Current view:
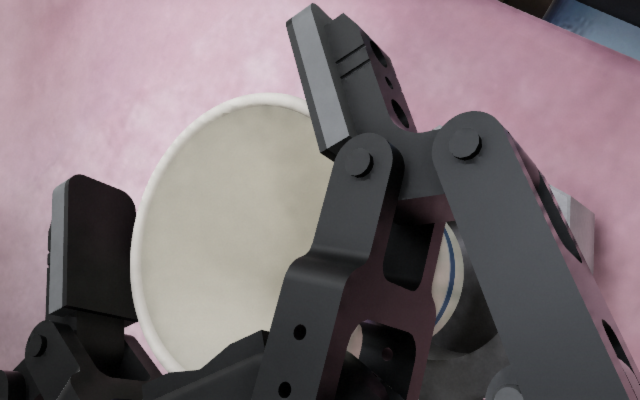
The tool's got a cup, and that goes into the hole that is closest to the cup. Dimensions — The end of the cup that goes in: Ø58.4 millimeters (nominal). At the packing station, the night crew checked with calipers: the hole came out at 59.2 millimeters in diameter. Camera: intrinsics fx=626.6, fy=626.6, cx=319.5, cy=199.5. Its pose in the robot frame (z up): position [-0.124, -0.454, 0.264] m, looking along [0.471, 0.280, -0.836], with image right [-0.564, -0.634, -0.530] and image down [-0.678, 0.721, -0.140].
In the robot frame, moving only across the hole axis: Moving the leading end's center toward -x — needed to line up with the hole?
yes
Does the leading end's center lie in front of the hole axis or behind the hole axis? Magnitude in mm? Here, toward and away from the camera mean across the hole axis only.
behind, 13.4 mm
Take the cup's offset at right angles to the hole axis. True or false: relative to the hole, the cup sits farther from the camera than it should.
True
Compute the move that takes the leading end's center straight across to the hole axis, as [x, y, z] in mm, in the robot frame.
[-8.5, -10.6, 0.0]
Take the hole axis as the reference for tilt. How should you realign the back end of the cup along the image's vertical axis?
Tilt it down
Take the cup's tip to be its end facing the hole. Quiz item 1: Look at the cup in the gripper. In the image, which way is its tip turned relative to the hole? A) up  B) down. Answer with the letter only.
B
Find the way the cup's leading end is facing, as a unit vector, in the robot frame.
[-0.03, 0.03, -1.00]
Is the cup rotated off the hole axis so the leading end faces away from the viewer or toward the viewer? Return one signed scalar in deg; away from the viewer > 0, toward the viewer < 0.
-0.4
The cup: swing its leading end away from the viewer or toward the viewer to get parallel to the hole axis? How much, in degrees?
away, 0.4°
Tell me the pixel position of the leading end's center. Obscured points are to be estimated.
(391,272)
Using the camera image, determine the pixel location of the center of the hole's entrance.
(431,269)
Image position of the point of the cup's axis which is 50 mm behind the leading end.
(313,257)
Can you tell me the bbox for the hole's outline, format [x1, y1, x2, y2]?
[354, 183, 520, 359]
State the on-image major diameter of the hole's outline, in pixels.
176 px
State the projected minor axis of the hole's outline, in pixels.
165 px
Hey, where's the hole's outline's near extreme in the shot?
(520,279)
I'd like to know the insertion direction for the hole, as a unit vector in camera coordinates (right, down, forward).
[0.53, 0.14, 0.84]
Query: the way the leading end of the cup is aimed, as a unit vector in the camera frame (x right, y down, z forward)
[0.53, 0.18, 0.83]
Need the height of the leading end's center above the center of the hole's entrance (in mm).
2.4 mm
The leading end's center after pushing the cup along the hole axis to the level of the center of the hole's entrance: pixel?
(394,272)
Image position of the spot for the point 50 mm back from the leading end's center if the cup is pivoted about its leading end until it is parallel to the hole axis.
(314,264)
